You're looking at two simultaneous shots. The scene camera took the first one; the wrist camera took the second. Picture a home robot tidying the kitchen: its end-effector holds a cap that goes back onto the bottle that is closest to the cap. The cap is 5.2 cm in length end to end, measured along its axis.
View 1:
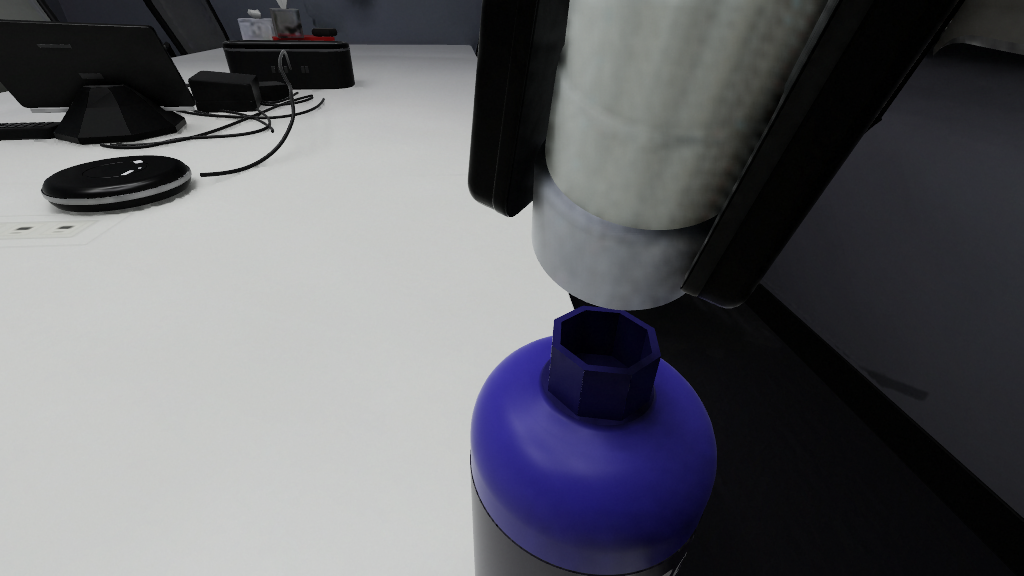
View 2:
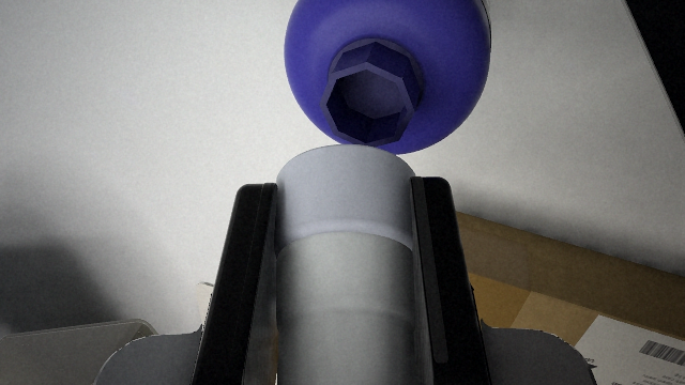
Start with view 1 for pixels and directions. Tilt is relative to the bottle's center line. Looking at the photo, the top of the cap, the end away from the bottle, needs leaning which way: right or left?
left
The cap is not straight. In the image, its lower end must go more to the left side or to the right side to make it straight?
right
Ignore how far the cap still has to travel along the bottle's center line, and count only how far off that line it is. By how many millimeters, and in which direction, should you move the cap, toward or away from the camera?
3.9 mm away from the camera
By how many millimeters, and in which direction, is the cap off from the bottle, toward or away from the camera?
3.9 mm toward the camera
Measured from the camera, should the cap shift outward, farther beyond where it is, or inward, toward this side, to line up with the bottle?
Outward
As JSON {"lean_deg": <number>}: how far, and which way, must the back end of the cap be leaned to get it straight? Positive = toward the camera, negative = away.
{"lean_deg": -24}
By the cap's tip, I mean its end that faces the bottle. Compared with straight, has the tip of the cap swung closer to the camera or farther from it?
farther
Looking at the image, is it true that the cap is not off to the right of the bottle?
Yes
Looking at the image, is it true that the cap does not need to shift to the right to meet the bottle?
No
